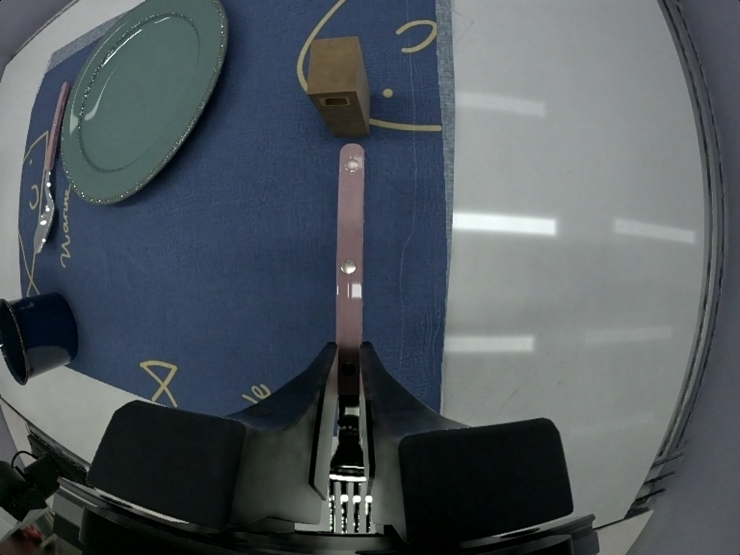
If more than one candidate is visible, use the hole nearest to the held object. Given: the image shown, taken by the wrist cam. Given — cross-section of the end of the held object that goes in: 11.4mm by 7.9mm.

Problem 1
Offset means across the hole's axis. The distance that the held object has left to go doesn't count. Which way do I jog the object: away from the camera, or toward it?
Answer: away
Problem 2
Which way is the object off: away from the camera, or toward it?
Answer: toward
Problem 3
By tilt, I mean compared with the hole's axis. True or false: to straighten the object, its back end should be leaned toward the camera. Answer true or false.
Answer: false
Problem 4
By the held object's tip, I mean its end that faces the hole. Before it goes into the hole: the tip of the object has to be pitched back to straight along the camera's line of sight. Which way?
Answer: Toward the lens
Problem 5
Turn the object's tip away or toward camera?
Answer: toward
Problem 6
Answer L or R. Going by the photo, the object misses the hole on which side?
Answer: R
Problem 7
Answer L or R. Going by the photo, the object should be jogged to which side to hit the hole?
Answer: L
